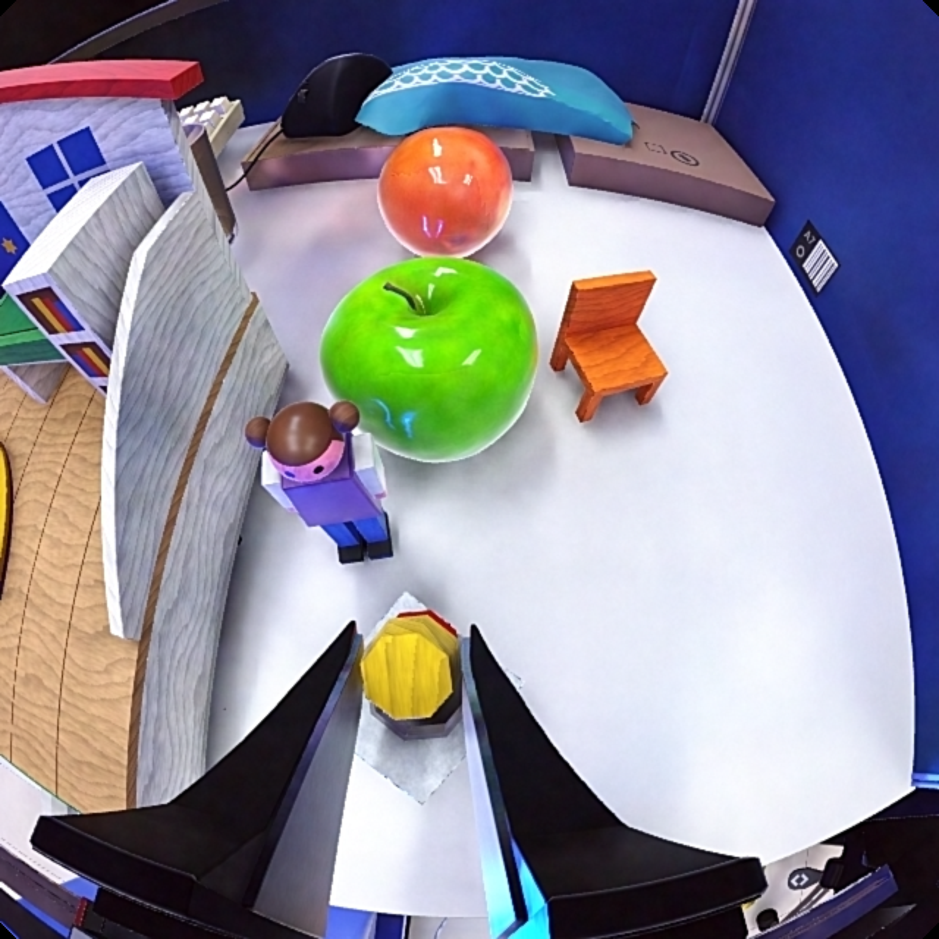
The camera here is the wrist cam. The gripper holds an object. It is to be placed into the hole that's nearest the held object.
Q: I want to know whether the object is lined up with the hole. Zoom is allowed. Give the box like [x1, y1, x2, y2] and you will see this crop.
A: [270, 510, 600, 840]
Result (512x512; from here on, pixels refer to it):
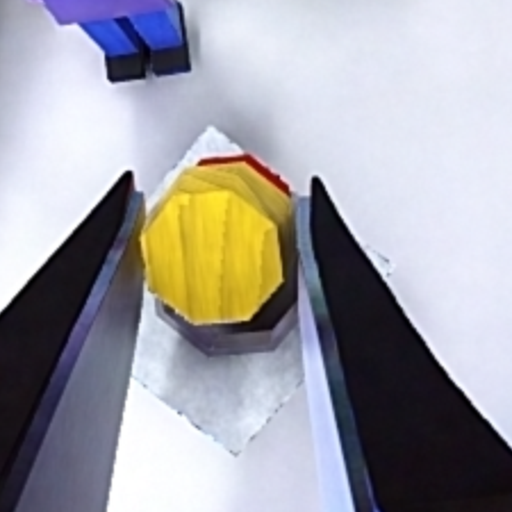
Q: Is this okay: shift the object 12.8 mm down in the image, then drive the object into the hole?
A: Not yet. Swing the object's tail end 11.6 degrees up in the image, pivoting on its leading end. Then make that move, and push it straight in.
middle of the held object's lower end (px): [233, 211]
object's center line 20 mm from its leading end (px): [223, 233]
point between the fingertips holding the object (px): [224, 192]
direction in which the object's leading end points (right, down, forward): [-0.03, 0.22, 0.98]
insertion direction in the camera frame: [-0.03, 0.41, 0.91]
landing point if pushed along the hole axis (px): [235, 212]
